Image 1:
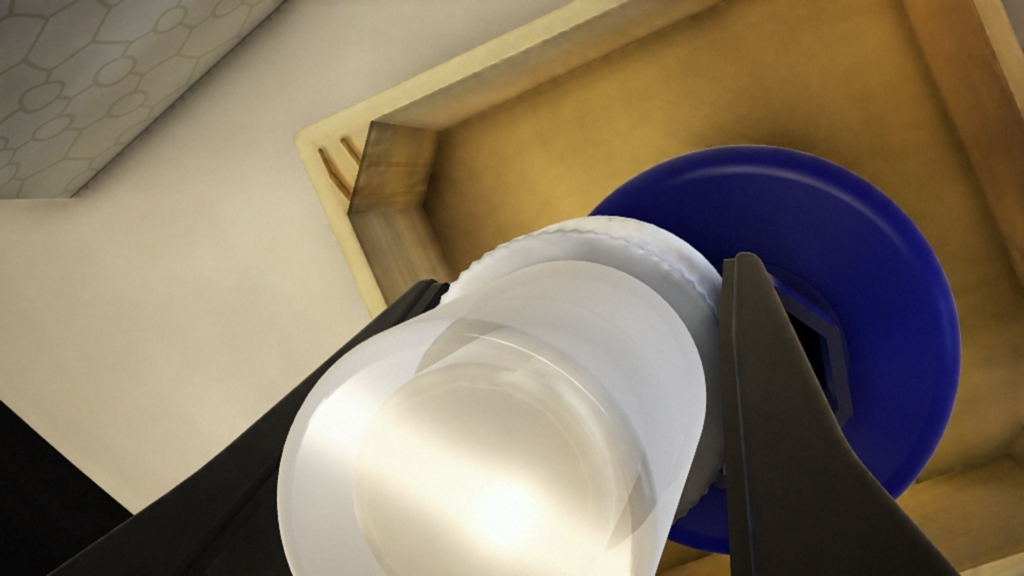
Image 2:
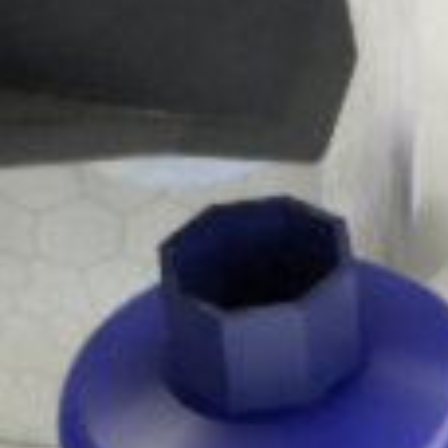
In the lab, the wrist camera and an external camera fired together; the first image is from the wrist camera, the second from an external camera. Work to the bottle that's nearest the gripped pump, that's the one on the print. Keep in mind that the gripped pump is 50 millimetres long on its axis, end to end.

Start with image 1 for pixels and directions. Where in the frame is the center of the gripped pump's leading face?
(603, 358)
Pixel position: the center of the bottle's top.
(744, 387)
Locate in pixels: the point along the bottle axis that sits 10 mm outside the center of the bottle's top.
(746, 407)
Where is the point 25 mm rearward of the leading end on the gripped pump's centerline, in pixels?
(550, 415)
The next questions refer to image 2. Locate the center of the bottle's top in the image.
(253, 254)
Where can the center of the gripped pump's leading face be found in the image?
(198, 117)
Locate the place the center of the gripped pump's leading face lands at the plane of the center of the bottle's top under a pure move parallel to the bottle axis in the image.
(206, 187)
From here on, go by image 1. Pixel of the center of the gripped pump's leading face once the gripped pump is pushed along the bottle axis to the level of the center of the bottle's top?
(612, 344)
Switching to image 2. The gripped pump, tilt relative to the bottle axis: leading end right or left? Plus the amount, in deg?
2° right
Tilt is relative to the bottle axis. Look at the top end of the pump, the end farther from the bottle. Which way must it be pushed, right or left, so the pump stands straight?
Right
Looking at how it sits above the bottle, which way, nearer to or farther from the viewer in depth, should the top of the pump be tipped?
Toward the viewer
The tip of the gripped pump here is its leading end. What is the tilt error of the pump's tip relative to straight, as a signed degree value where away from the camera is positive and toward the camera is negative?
-2°
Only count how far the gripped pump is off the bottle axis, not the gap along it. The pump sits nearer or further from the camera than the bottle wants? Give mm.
Further, 13.7 mm.
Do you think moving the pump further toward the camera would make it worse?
No
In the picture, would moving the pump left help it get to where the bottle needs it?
No
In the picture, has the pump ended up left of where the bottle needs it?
Yes
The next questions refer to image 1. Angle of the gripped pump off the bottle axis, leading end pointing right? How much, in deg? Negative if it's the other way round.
3
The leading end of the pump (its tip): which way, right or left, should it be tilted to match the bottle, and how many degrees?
Left, 3°
